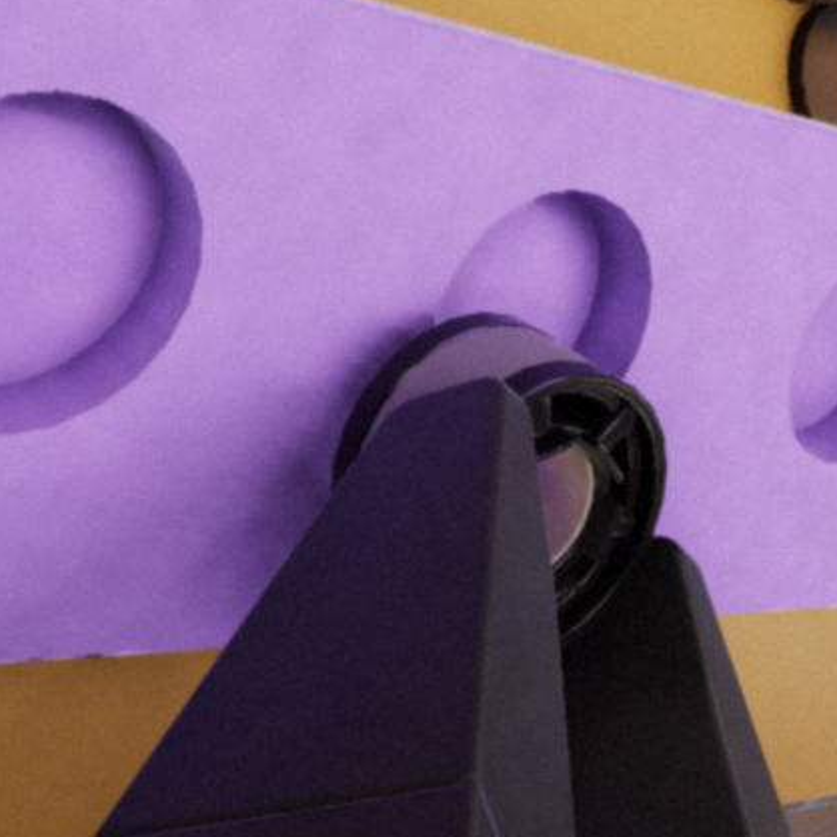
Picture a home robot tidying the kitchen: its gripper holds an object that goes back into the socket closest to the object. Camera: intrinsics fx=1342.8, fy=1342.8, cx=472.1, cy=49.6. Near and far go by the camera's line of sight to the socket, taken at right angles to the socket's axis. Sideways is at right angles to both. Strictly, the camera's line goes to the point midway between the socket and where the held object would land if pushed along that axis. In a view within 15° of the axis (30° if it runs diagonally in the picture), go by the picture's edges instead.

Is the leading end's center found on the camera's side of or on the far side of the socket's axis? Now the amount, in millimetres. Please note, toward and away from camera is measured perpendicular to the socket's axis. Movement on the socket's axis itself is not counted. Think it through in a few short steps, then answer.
Leading end at [456, 448], socket at [546, 323]
Gap along the axis ≈ 5.4 mm
Pushed straight in, it lands at [424, 422]
Its miss has a component of 45.7 px towards the camera
Scale that way ≈ 7.72 px/mm
Offset = 45.7 / 7.72 = 5.9 mm
So: Camera's side, 5.9 mm

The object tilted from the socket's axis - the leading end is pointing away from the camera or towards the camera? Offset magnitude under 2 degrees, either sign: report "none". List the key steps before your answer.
If it were straight, the object would be seen about 44° from end-on
It's seen about 45° from end-on
Its tail end leans 45 - 44 = 1° away from the camera, so its leading end points towards the camera
So: none
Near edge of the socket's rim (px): [462, 257]
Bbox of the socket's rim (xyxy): [429, 189, 652, 453]
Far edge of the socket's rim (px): [621, 382]
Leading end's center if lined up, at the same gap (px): [581, 344]
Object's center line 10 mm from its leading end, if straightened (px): [521, 502]
